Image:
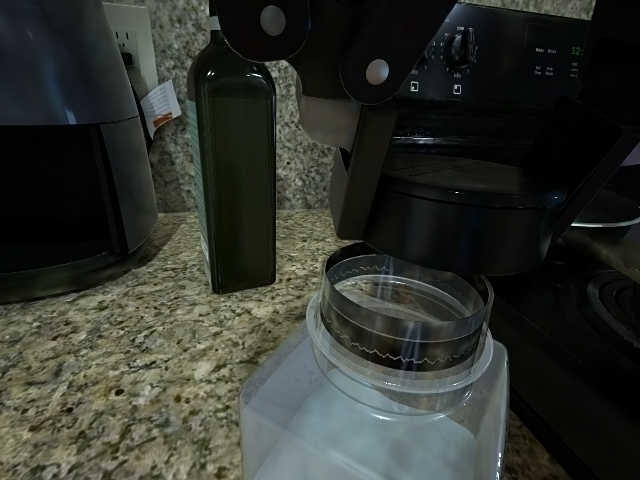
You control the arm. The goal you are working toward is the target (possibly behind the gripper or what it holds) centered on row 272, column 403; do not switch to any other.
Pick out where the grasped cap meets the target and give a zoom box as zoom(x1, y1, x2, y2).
zoom(280, 120, 640, 480)
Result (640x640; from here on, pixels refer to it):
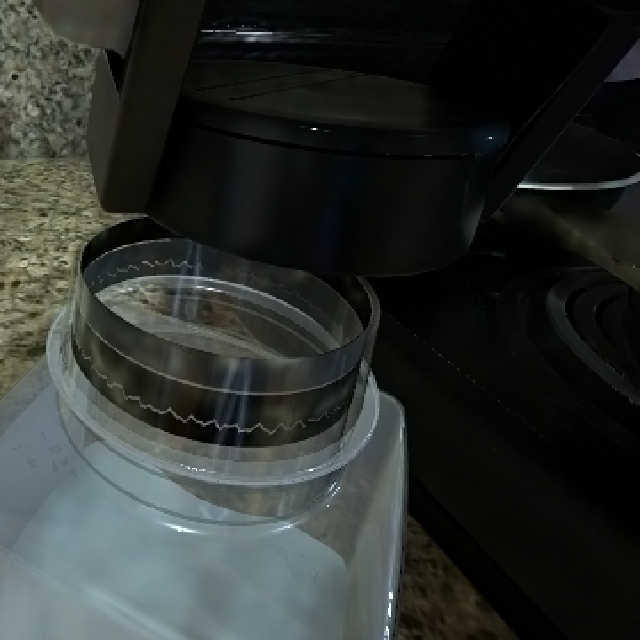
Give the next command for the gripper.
Shift the grasped cap 7.8 mm left and 11.4 mm to the near side. Then push it straight on.
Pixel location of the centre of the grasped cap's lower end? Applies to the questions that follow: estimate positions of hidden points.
(283, 200)
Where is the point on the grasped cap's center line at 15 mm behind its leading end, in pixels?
(302, 113)
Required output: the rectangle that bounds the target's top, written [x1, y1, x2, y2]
[71, 211, 380, 366]
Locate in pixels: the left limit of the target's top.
(79, 241)
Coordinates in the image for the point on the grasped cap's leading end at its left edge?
(128, 173)
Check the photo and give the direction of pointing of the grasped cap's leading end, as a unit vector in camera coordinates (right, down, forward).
[-0.06, 0.92, 0.38]
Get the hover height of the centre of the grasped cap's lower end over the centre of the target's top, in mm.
9.9 mm
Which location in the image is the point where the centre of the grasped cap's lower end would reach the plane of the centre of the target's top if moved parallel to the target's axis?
(272, 252)
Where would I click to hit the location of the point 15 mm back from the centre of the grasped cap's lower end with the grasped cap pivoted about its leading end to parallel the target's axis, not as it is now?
(302, 114)
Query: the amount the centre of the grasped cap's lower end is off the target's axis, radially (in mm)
13.8 mm
